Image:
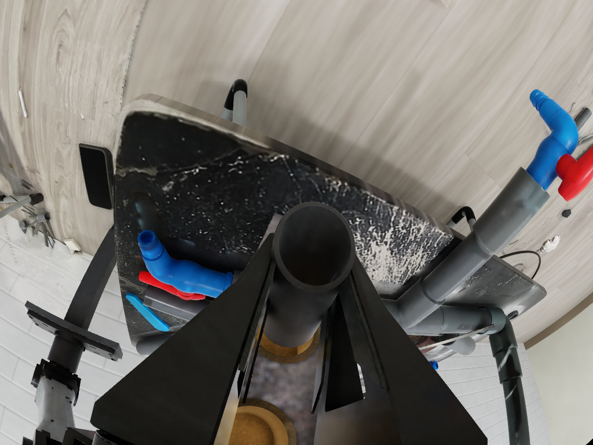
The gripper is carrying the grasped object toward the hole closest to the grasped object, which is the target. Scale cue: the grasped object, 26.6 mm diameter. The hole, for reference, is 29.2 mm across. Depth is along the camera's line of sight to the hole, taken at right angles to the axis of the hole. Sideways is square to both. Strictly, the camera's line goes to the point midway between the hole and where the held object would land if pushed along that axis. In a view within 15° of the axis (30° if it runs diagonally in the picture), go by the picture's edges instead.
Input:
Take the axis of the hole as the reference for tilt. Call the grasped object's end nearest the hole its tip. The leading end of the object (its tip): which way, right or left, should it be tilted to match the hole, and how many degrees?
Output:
Left, 4°
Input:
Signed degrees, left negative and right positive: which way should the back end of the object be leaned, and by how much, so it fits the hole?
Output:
+4°
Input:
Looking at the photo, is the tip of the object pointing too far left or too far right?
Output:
It's pointing too far right.
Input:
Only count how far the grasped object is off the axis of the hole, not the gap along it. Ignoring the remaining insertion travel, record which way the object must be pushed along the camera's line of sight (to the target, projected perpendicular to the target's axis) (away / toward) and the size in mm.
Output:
Toward, 1.8 mm
